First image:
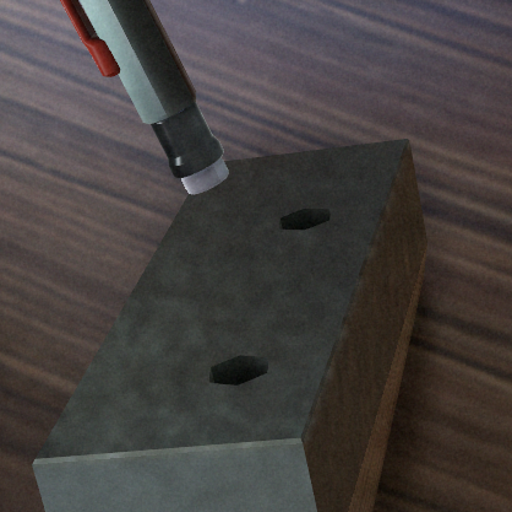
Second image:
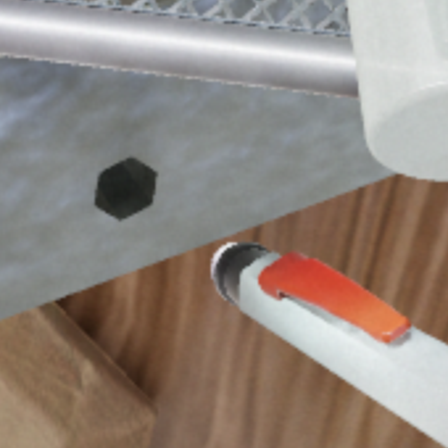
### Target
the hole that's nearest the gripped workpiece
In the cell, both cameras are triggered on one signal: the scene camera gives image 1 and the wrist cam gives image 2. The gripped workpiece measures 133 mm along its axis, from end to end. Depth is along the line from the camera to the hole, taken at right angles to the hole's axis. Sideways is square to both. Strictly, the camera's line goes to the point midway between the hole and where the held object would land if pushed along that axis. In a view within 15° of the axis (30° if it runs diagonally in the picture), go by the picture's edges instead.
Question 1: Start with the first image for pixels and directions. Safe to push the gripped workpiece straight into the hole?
Not yet. Tilt the gripped workpiece's back end 14 degrees to the right and 8 degrees toward the viewer, pivoting on its leading end. Shift the gripped workpiece 1.8 mm to the left and 5.3 mm toward the viewer. Then guide it straight in.
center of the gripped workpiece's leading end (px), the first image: [209, 184]
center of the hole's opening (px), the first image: [238, 370]
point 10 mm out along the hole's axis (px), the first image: [224, 307]
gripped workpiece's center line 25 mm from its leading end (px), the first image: [126, 23]
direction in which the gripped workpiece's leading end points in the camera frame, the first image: [0.45, 0.84, 0.29]
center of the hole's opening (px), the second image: [126, 188]
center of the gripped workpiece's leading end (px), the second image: [233, 266]
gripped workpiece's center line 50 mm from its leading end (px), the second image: [421, 380]
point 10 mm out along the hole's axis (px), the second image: [149, 222]
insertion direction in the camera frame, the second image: [-0.41, -0.35, 0.84]
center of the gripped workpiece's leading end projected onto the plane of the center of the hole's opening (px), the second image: [164, 176]
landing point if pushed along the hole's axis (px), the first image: [247, 351]
